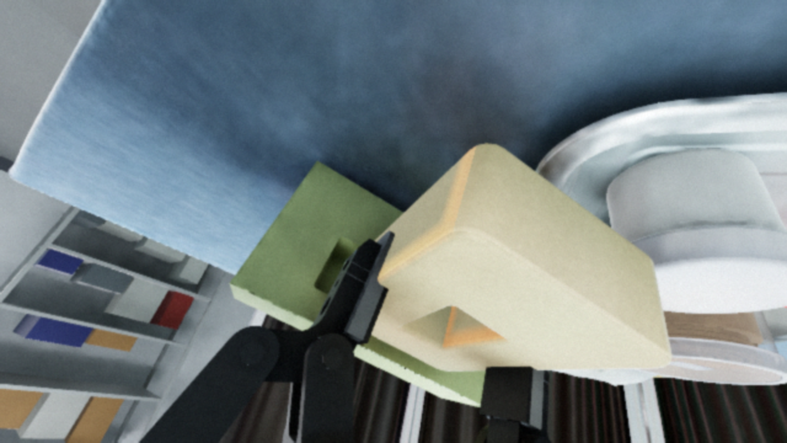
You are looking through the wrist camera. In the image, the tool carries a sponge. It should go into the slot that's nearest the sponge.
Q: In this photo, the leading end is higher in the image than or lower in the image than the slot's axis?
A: Lower

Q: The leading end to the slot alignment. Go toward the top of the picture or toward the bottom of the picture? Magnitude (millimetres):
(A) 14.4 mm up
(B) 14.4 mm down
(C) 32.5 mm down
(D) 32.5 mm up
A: A

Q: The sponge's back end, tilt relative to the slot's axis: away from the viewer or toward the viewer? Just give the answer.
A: Away

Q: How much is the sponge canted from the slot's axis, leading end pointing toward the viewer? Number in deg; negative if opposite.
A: 4

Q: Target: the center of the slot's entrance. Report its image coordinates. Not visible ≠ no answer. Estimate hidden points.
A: [384, 290]

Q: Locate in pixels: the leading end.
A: [397, 315]

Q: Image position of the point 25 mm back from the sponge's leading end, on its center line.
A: [422, 307]

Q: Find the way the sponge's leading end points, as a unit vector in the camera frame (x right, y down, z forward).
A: [-0.45, 0.40, 0.80]

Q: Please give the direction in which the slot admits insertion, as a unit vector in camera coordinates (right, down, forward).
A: [-0.40, 0.37, 0.84]

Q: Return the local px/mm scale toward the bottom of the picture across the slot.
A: 1.9

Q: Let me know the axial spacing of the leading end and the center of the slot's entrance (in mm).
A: 4.3

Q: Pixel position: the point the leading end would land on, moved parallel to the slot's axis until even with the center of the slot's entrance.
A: [393, 316]

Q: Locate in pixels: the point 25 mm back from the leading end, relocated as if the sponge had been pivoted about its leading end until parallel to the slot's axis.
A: [420, 309]
